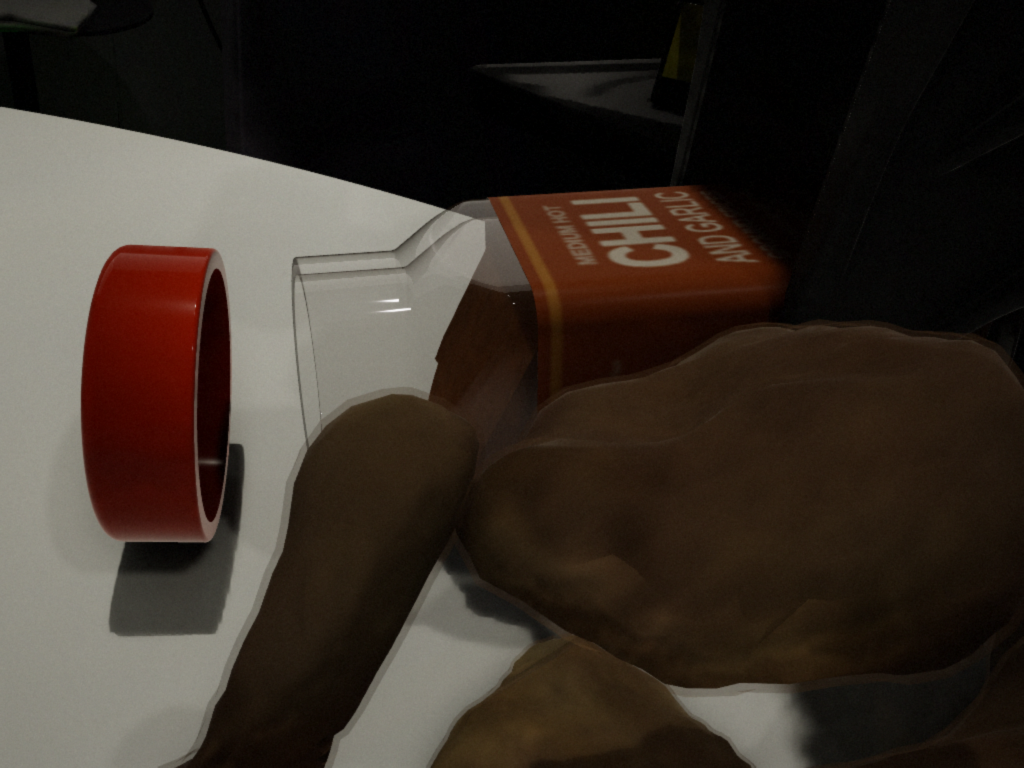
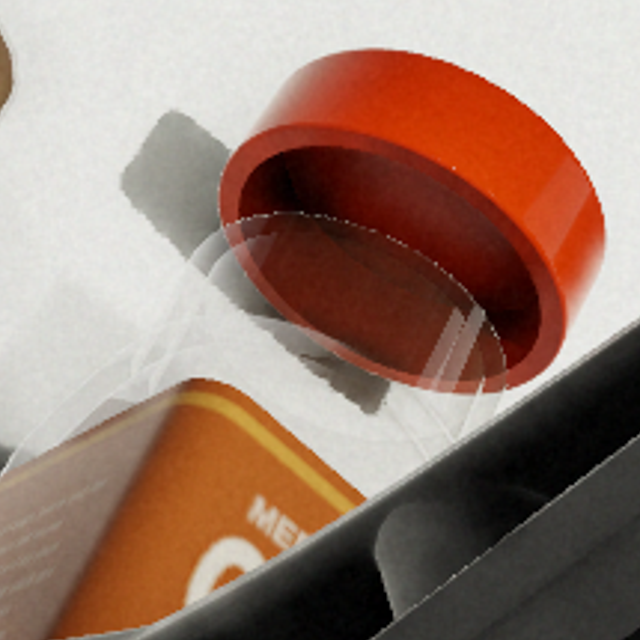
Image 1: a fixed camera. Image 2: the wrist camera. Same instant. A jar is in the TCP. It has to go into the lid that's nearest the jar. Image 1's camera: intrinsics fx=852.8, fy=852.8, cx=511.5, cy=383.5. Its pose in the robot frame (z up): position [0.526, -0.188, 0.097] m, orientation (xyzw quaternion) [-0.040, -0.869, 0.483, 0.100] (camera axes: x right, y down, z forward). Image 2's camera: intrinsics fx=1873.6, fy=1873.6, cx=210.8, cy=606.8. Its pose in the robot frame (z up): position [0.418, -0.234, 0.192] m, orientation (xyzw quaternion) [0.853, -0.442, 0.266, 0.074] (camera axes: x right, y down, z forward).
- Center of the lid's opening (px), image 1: (214, 394)
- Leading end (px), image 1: (307, 382)
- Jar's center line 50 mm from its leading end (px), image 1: (622, 353)
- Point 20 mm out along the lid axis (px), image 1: (347, 398)
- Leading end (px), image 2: (342, 340)
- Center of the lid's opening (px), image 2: (386, 268)
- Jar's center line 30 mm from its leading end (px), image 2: (242, 547)
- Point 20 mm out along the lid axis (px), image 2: (309, 398)
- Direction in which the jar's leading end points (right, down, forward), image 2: [0.38, -0.79, 0.49]
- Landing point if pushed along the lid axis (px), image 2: (395, 250)
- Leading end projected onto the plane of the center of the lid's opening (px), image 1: (212, 380)

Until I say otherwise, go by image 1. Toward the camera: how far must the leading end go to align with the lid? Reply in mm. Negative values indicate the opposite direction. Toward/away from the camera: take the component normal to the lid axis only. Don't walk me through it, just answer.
-3

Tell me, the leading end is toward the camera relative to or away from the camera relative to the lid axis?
Toward

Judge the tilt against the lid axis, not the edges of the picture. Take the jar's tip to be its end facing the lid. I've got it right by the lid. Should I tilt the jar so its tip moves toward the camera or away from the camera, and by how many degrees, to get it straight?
Tip toward the camera, 3°

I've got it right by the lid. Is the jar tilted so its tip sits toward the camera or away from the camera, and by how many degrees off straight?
Tip away from the camera, 3°

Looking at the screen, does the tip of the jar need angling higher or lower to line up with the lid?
Higher

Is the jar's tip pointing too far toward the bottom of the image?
Yes
